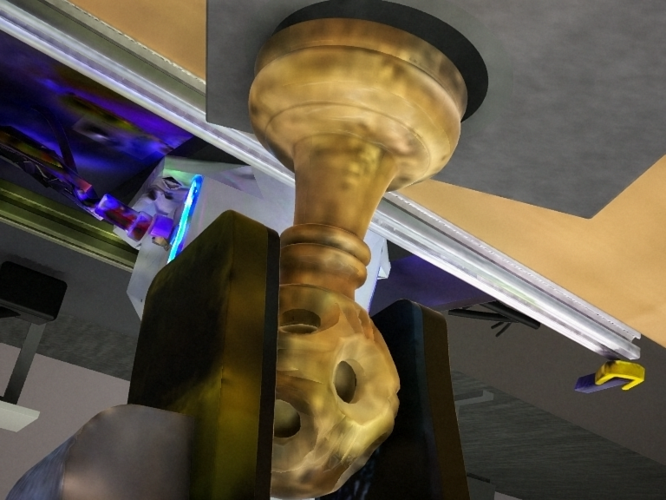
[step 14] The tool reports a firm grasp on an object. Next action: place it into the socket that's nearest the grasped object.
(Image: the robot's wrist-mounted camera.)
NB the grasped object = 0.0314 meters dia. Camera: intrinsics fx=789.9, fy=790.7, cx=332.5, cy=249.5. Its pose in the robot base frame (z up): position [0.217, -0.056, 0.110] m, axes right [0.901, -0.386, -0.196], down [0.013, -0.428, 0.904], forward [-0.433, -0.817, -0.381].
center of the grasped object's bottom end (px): [360, 87]
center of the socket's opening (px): [376, 75]
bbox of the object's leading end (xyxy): [255, 14, 468, 145]
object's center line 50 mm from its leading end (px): [289, 423]
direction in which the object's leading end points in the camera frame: [0.19, -0.90, 0.39]
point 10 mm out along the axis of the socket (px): [363, 134]
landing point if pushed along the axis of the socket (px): [361, 82]

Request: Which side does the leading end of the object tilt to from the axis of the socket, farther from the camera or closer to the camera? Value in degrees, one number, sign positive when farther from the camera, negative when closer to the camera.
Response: 1

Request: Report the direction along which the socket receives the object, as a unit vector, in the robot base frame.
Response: [0.00, 0.00, -1.00]

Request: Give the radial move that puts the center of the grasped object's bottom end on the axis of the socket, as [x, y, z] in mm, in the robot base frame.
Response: [2.8, 1.3, 0.0]

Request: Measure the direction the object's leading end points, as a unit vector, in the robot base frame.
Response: [-0.01, -0.01, -1.00]

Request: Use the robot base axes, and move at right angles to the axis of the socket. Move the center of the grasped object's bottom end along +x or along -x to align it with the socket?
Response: +x

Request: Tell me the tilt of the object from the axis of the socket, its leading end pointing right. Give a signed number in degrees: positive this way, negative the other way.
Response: 0

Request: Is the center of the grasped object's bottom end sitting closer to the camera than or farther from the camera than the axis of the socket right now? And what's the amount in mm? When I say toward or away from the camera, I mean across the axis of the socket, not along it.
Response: farther, 2 mm

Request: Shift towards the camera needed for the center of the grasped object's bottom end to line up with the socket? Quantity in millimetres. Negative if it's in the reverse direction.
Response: 2

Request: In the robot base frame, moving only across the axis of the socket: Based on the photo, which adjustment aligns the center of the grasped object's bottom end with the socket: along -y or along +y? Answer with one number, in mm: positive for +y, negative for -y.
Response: 1
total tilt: 1°
